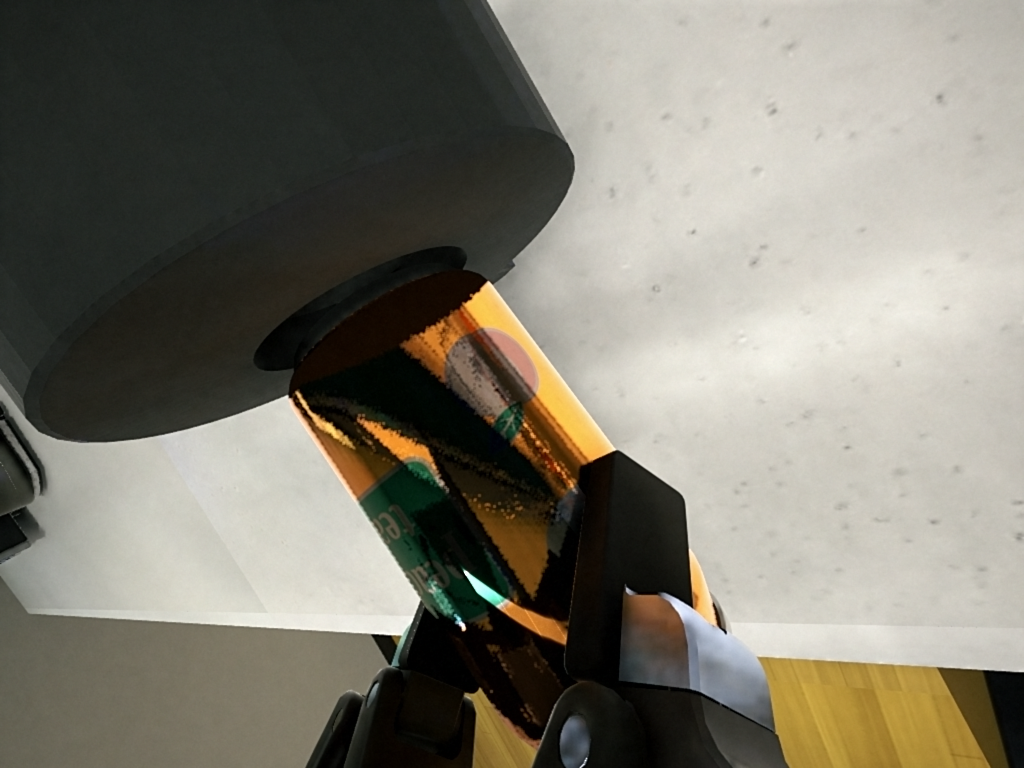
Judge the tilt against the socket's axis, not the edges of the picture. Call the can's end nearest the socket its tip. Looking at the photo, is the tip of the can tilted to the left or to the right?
To the left.

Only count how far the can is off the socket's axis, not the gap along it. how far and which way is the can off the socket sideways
1 mm right

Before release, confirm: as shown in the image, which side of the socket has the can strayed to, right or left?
Right

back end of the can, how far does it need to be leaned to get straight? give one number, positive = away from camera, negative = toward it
+10°

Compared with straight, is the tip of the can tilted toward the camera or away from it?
The tip is tilted 10° away from the camera.
